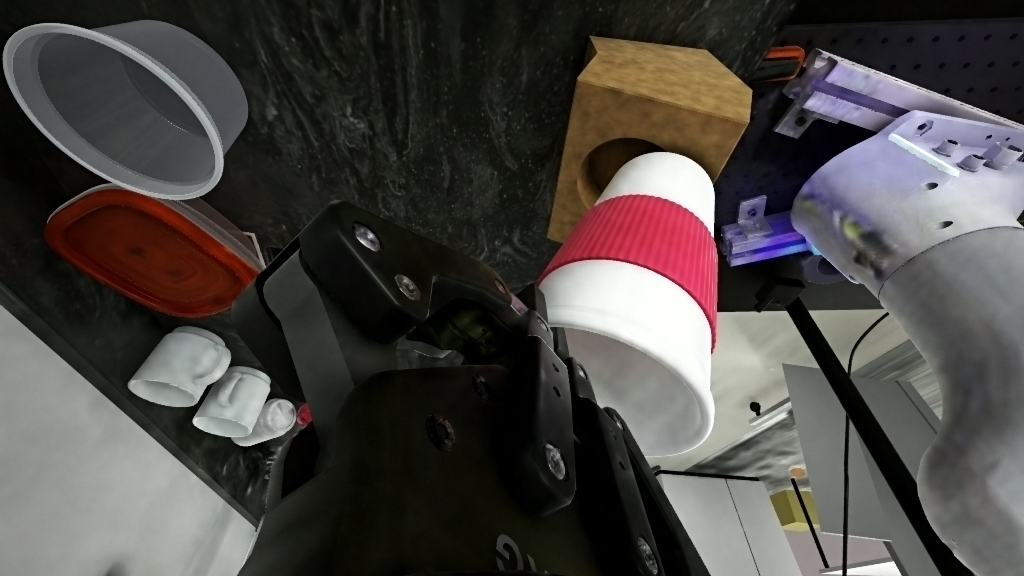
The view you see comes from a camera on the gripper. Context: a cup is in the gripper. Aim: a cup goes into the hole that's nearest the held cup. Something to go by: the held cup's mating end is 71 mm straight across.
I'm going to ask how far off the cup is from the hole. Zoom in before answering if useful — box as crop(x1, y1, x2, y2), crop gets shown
crop(480, 100, 870, 490)
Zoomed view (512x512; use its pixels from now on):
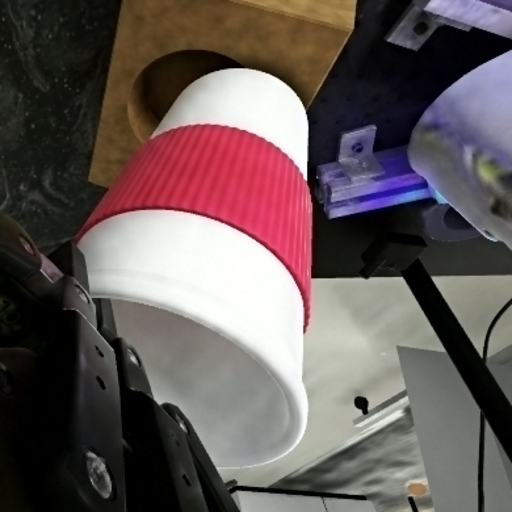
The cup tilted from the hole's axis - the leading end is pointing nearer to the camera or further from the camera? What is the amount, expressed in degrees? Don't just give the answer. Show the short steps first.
If it were straight, the cup would be seen about 34° from end-on
It's seen about 31° from end-on
Its tail end leans 34 - 31 = 3° nearer to the camera, so its leading end points further from the camera
Answer: Further, 3°
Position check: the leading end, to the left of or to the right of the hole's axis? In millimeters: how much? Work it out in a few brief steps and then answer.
Leading end at (234, 129), hole at (193, 115)
Gap along the axis ≈ 7.7 mm
Pushed straight in, it lands at (237, 121)
Its miss has a component of 43.4 px to the right
Scale that way ≈ 1.93 px/mm
Offset = 43.4 / 1.93 = 22.5 mm
Answer: Right, 22.5 mm
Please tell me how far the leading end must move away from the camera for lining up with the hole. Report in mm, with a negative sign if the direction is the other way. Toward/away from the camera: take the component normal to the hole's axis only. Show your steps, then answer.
Leading end at (234, 129), hole at (193, 115)
Gap along the axis ≈ 7.7 mm
Pushed straight in, it lands at (237, 121)
Its miss has a component of 6.1 px nearer to the camera
Scale that way ≈ 1.66 px/mm
Offset = 6.1 / 1.66 = 3.7 mm
Answer: 3.7
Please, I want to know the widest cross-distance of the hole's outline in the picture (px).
140 px
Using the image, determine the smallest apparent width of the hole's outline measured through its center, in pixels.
120 px
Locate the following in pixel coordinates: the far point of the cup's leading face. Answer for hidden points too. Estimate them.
(213, 179)
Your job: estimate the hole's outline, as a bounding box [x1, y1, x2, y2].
[127, 49, 266, 170]
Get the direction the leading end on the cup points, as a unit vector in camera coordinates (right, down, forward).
[0.42, -0.66, 0.63]
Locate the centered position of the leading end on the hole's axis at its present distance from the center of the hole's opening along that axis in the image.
(190, 123)
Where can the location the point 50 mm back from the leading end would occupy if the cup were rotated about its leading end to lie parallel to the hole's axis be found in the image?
(214, 191)
